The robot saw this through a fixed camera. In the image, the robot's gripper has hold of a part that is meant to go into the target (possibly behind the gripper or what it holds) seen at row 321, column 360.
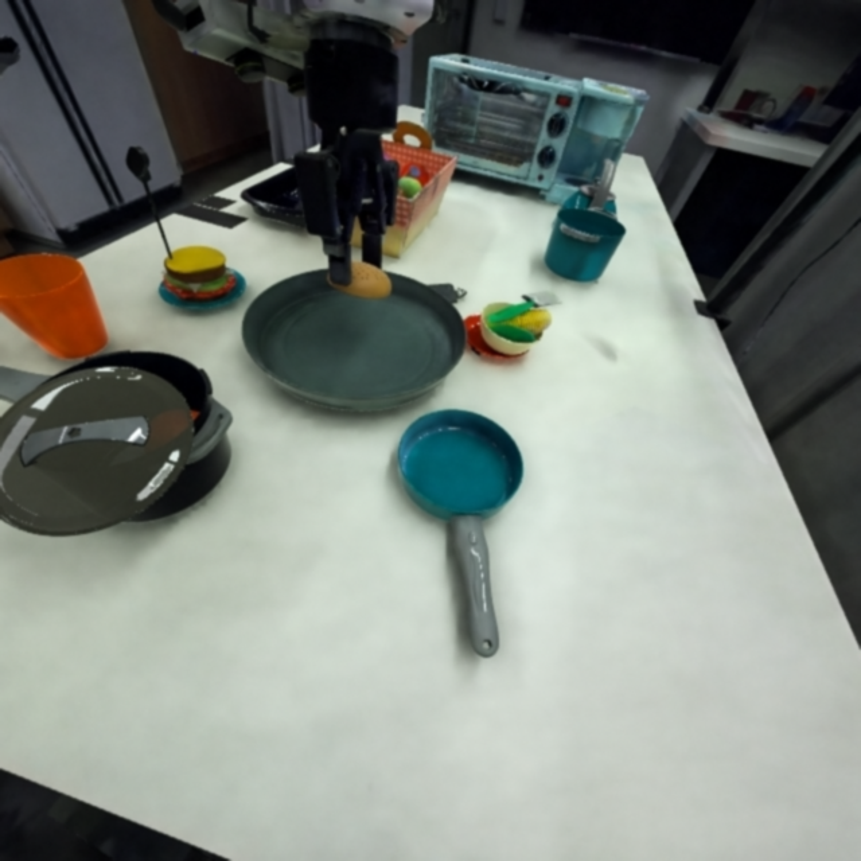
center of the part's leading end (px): (359, 286)
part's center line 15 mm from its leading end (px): (361, 271)
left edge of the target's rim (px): (245, 317)
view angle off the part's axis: 72 degrees
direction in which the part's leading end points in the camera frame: [-0.27, 0.77, 0.58]
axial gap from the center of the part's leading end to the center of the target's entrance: 41.6 mm
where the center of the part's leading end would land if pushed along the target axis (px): (360, 319)

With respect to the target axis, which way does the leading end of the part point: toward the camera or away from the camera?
toward

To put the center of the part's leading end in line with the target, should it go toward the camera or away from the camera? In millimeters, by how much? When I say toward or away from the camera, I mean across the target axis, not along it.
Hard to tell from this view: probably between 7.0 mm toward and 4.0 mm away. I'd look again from closer, or from another side.
